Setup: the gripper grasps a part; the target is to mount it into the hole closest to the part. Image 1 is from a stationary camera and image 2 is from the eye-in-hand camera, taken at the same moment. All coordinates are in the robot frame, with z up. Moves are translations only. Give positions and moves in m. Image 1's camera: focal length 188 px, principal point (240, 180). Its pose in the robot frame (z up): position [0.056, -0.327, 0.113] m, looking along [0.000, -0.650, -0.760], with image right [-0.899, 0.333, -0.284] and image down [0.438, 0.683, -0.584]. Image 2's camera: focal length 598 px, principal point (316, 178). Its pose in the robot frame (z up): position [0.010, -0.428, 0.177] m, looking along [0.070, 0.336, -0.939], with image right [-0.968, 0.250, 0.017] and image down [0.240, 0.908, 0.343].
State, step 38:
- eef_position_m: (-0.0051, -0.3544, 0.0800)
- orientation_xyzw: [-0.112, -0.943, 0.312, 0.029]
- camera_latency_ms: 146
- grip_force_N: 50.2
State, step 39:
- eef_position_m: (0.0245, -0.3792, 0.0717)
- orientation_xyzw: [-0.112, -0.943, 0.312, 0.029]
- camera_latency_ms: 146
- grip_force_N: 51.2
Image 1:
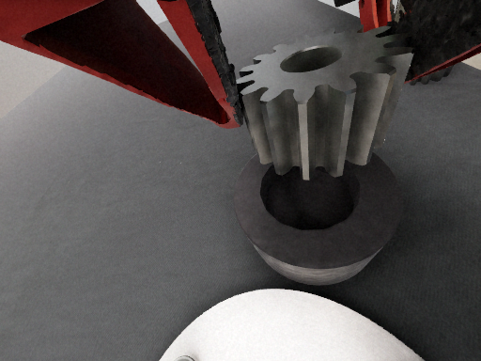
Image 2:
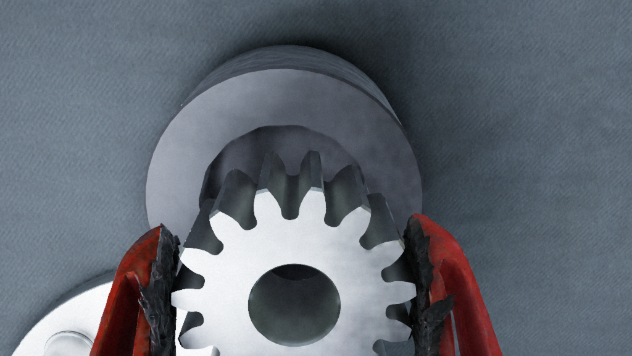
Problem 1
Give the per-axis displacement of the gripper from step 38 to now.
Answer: (0.0296, -0.0248, -0.0083)
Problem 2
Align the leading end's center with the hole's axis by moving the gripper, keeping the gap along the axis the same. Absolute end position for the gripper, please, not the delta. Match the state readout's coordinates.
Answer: (0.0283, -0.3777, 0.0717)
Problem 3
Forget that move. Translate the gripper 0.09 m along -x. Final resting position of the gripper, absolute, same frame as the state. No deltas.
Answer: (-0.0655, -0.3792, 0.0717)
